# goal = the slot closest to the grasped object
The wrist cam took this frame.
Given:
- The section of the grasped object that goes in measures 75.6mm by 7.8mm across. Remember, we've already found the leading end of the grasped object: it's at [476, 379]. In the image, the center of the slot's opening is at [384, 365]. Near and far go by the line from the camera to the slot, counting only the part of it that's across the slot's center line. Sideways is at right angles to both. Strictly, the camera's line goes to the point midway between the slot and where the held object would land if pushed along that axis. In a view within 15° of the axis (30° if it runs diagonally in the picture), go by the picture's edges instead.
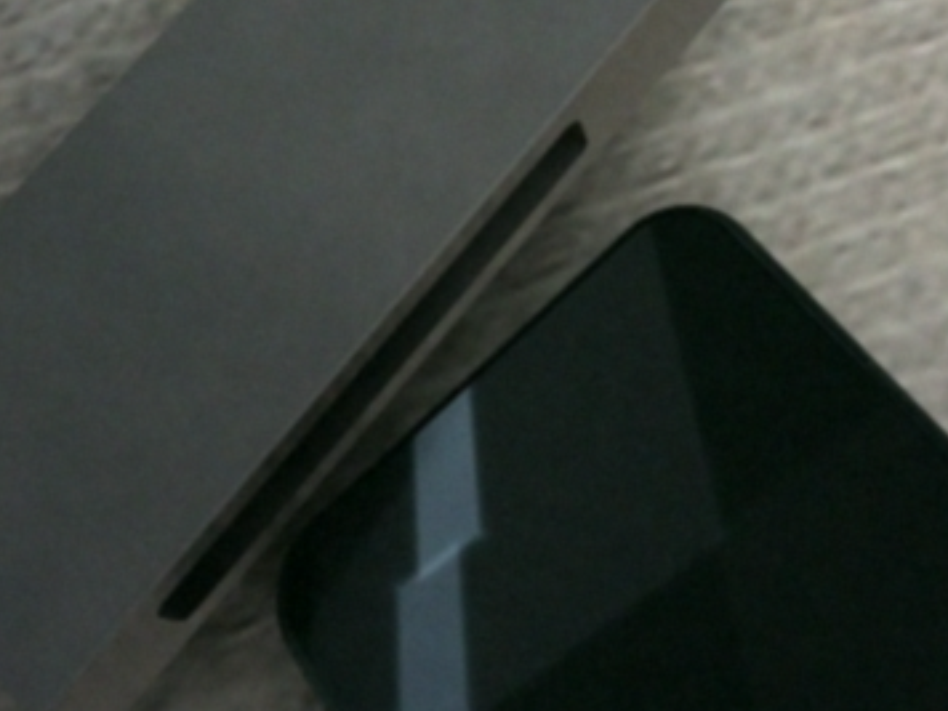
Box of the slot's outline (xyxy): [150, 114, 589, 621]
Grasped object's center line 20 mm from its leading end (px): [567, 499]
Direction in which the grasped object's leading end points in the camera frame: [-0.56, -0.60, 0.57]
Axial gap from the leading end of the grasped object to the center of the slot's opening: 9 mm
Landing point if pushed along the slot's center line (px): [426, 337]
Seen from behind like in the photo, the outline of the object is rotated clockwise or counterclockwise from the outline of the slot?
counterclockwise
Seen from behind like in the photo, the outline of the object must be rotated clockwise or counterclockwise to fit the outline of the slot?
clockwise
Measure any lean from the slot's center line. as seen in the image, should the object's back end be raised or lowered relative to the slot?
it should be raised.
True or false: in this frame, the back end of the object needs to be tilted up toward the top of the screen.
True
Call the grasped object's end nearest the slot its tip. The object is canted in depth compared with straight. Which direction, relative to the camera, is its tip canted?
Away from the camera
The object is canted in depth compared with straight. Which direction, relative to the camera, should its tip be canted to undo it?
Toward the camera
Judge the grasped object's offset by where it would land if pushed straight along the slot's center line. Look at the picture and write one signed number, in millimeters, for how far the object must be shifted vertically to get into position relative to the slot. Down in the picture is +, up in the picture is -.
+6 mm
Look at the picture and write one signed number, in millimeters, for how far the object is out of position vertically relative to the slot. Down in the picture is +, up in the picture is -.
-6 mm
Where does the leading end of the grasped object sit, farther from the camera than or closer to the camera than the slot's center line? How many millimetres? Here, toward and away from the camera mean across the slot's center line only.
5 mm farther
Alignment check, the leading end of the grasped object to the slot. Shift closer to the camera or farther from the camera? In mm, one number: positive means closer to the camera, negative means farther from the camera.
5
